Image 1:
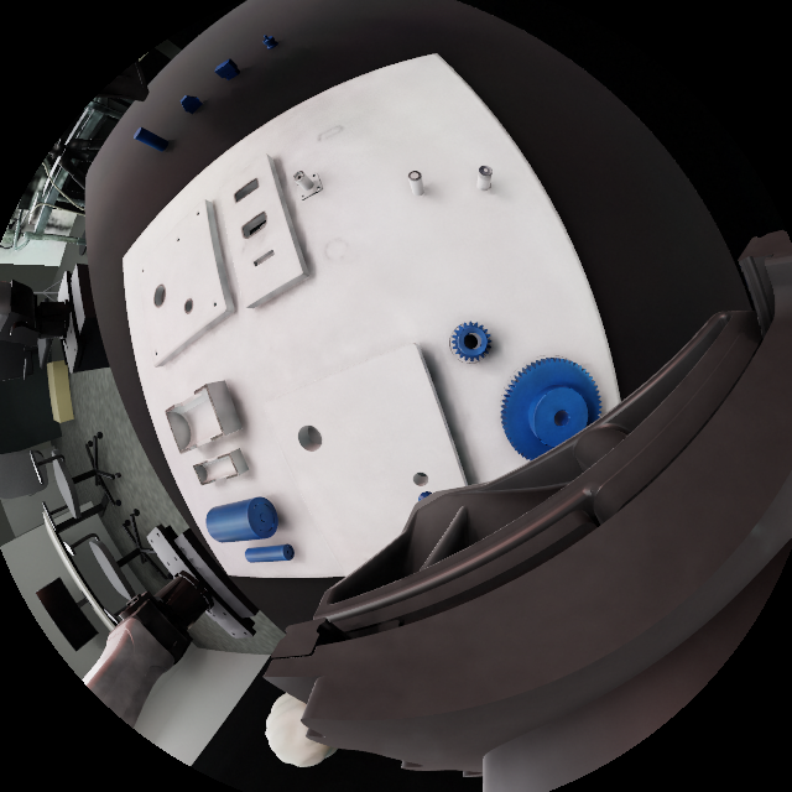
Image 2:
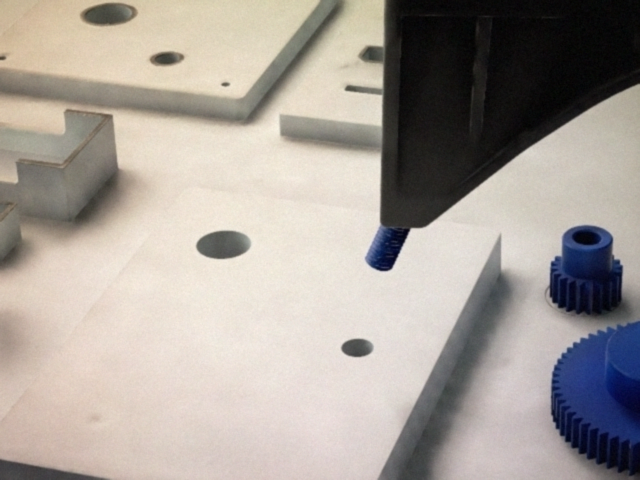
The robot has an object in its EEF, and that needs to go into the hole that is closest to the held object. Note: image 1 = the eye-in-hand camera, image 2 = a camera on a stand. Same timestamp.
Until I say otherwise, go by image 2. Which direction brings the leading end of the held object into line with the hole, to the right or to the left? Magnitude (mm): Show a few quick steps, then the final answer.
Leading end at (378, 263), hole at (357, 347)
Gap along the axis ≈ 28.2 mm
Pushed straight in, it lands at (380, 348)
Its miss has a component of 23.3 px to the right
Scale that way ≈ 3.55 px/mm
Offset = 23.3 / 3.55 = 6.6 mm
Final answer: 6.6 mm left

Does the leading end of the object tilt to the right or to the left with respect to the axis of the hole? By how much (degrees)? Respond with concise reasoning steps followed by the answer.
Leading end at (378, 263)
10 mm back along its center line: (392, 234)
If it were straight, that would be at (377, 231)
The difference has a component of 14.1 px to the right
At about 3.68 px/mm, that's 14.1 / 3.68 = 3.8 mm
Its tail end leans asin(3.8 / 10) = 22° that way, so its leading end points to the left
Final answer: 22° left

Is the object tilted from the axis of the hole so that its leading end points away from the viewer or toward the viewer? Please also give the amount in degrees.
2° away
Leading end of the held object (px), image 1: (426, 498)
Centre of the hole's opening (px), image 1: (420, 479)
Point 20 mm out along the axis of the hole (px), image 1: (416, 496)
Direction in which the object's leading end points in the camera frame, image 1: [-0.14, 0.04, 0.99]
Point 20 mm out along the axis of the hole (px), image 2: (355, 287)
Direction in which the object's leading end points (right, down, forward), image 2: [-0.35, 0.78, 0.52]
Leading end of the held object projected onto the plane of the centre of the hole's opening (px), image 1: (430, 474)
